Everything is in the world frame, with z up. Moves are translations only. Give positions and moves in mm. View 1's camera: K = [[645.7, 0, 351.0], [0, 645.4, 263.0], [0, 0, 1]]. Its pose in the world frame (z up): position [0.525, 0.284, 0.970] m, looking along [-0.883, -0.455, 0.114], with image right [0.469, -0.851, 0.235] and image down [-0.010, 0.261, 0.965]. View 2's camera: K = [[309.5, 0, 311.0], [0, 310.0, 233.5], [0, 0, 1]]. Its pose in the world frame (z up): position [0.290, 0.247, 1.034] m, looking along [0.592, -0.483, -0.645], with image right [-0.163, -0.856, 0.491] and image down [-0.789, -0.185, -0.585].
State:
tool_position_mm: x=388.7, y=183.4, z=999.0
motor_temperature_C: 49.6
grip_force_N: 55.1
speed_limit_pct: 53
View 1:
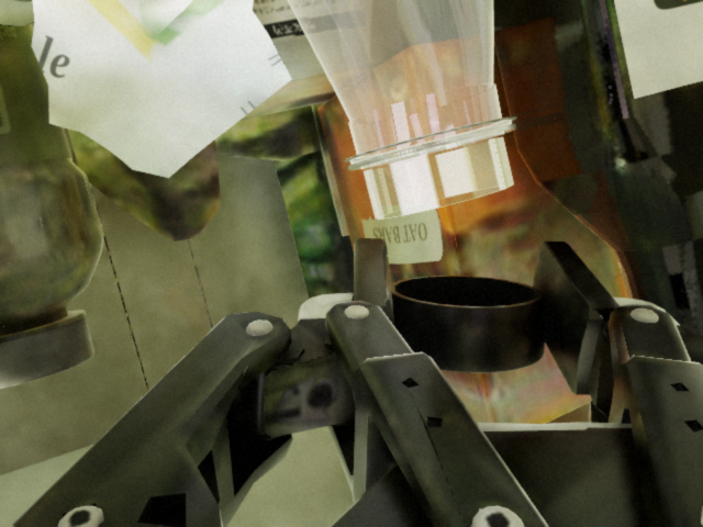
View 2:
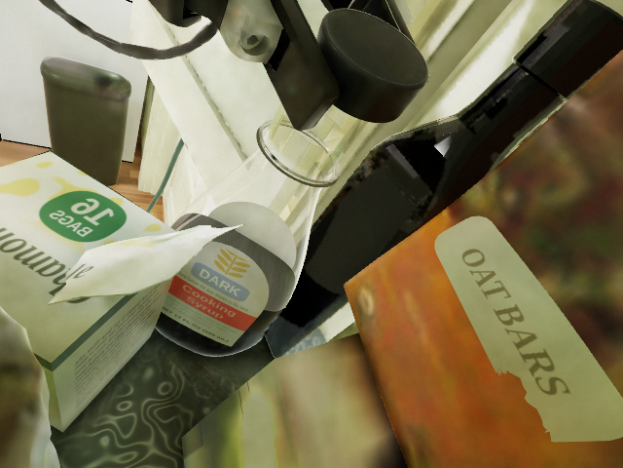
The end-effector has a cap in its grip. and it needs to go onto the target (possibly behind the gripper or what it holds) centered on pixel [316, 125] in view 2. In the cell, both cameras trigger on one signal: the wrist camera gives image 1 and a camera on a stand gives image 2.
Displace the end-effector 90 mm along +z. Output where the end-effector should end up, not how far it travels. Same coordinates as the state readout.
x=388.7, y=183.4, z=1089.0
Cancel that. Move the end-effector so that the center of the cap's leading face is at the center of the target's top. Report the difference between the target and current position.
x=3.7, y=3.5, z=-22.3
